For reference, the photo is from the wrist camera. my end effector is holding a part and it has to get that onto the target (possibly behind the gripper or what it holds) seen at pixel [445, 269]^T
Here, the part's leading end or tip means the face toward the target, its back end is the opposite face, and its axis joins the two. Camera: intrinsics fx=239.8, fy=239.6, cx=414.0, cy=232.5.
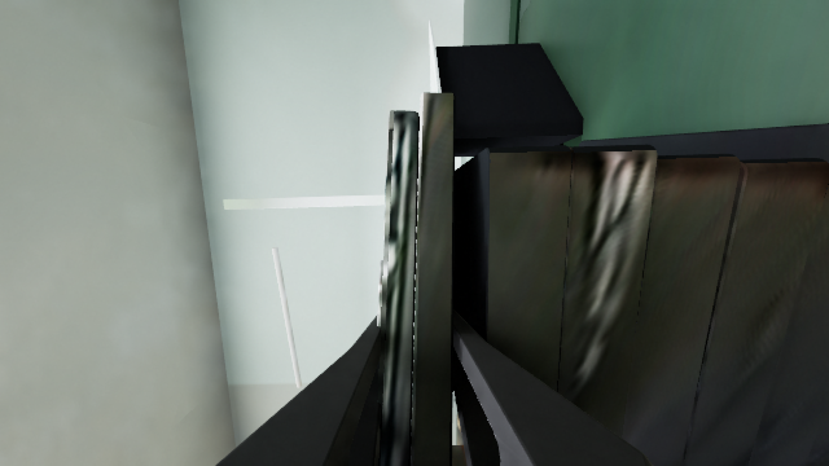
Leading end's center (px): [430, 271]
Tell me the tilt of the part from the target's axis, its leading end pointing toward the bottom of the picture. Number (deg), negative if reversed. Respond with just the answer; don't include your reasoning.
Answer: +3
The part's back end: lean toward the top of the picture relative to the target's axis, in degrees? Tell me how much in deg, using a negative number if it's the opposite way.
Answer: +3
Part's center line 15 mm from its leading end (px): [413, 271]
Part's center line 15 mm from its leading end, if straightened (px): [413, 272]
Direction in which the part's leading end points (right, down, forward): [1.00, 0.03, 0.00]
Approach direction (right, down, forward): [1.00, -0.03, -0.01]
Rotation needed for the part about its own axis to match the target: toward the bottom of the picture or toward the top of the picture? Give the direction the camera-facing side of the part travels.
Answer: Down
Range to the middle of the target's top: 21.4 cm
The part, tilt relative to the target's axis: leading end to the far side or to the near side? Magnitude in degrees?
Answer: Far side, 1°
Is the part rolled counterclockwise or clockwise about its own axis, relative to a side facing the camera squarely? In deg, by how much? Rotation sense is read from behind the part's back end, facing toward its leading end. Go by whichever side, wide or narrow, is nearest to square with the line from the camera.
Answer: Clockwise, 3°
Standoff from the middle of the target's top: 13.0 mm
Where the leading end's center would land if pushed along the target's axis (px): [445, 271]
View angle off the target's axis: 84°
